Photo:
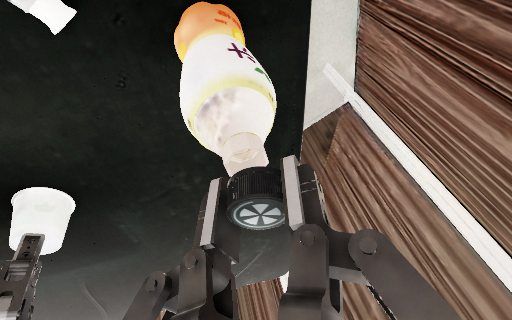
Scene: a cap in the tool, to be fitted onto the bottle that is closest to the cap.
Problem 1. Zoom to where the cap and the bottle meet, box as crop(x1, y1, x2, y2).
crop(190, 80, 340, 230)
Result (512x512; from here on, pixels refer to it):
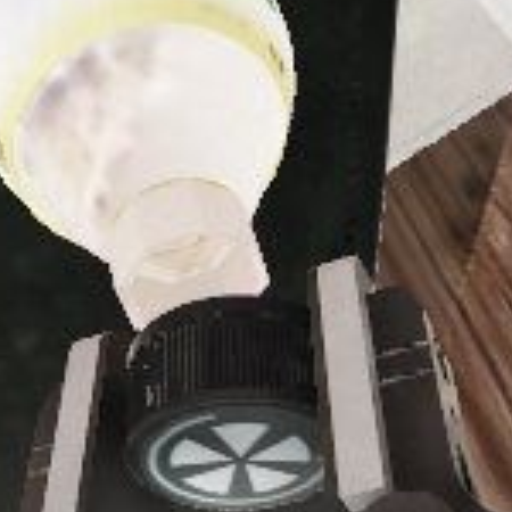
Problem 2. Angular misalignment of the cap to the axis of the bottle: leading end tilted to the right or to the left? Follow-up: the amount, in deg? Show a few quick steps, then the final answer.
Leading end at (236, 362)
10 mm back along its center line: (239, 421)
If it were straight, that would be at (255, 417)
The difference has a component of 16.2 px to the left
At about 7.22 px/mm, that's 16.2 / 7.22 = 2.2 mm
Its back end leans asin(2.2 / 10) = 13° that way, so its leading end points to the right
Answer: Right, 13 deg
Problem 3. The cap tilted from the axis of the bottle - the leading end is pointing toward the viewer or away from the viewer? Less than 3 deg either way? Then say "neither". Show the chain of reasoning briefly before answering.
Leading end at (236, 362)
10 mm back along its center line: (239, 421)
If it were straight, that would be at (255, 417)
The difference has a component of 0.4 px away from the viewer
At about 4.03 px/mm, that's 0.4 / 4.03 = 0.1 mm
Its back end leans asin(0.1 / 10) = 1° that way, so its leading end points toward the viewer
Answer: neither
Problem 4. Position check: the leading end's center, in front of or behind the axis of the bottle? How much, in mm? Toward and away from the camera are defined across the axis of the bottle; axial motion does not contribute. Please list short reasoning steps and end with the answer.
Leading end at (236, 362), bottle at (194, 287)
Gap along the axis ≈ 20.9 mm
Pushed straight on, it lands at (204, 263)
Its miss has a component of 18.9 px toward the viewer
Scale that way ≈ 4.17 px/mm
Offset = 18.9 / 4.17 = 4.5 mm
Answer: In front, 4.5 mm
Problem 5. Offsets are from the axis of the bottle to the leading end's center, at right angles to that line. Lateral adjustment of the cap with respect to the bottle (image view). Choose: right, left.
Left
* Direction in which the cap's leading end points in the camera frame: [-0.02, -0.75, 0.66]
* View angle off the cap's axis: 55 deg
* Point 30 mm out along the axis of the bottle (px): (239, 435)
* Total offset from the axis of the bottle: 5.3 mm
